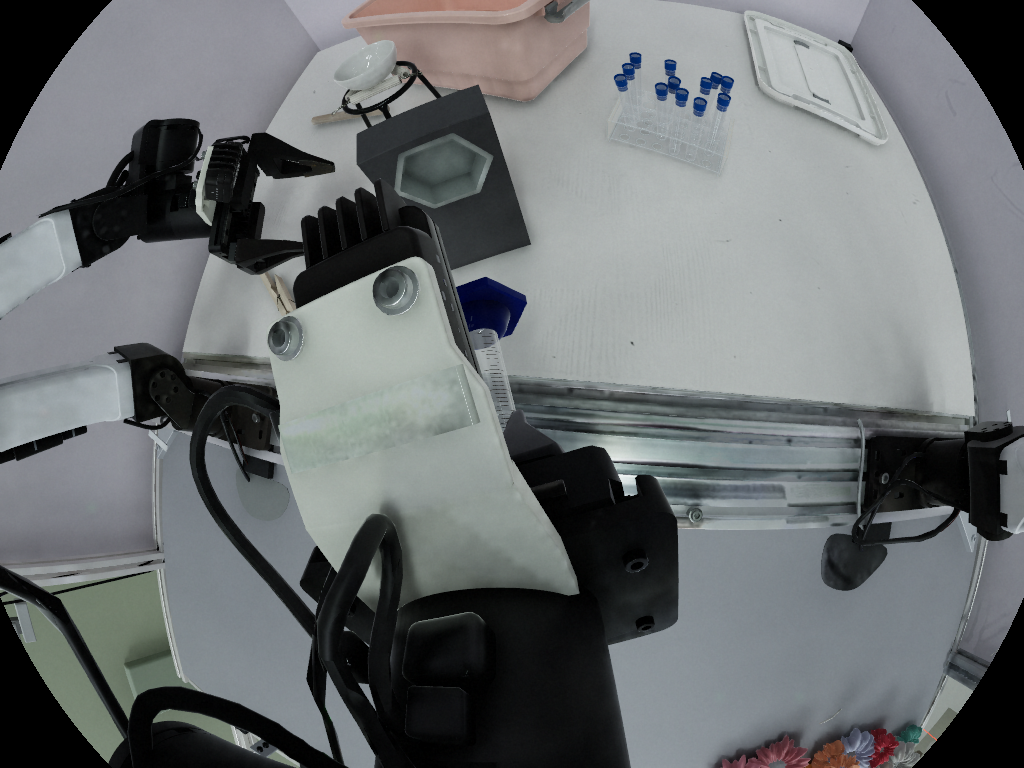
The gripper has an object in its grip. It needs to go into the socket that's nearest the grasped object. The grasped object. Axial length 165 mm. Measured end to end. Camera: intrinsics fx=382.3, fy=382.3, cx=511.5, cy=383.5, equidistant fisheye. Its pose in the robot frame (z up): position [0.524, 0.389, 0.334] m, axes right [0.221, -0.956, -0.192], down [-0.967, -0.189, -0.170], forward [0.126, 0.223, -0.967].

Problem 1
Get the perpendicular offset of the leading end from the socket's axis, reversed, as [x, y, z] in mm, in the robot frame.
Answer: [-0.2, 0.4, -0.1]

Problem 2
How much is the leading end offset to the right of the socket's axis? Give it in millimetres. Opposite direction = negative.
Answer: 0.5

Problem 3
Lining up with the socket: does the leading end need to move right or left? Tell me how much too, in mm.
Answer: Left, 0.5 mm

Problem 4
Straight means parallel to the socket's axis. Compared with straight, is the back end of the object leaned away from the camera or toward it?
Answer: Toward the camera

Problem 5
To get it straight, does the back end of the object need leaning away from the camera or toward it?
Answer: Away from the camera

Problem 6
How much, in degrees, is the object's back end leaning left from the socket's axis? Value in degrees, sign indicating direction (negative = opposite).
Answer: 1

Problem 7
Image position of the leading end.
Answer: x=474, y=312

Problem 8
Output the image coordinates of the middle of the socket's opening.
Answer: x=442, y=174

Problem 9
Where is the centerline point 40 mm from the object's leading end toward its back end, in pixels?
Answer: x=487, y=377

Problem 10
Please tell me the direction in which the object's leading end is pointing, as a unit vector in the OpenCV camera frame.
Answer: [-0.22, -0.89, 0.40]

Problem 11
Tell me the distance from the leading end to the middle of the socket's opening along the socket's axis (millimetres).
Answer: 109.3 mm

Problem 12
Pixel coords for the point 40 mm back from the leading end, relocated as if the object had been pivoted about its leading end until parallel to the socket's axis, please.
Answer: x=490, y=382

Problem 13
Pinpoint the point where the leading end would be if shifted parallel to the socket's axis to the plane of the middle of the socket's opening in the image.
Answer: x=443, y=173
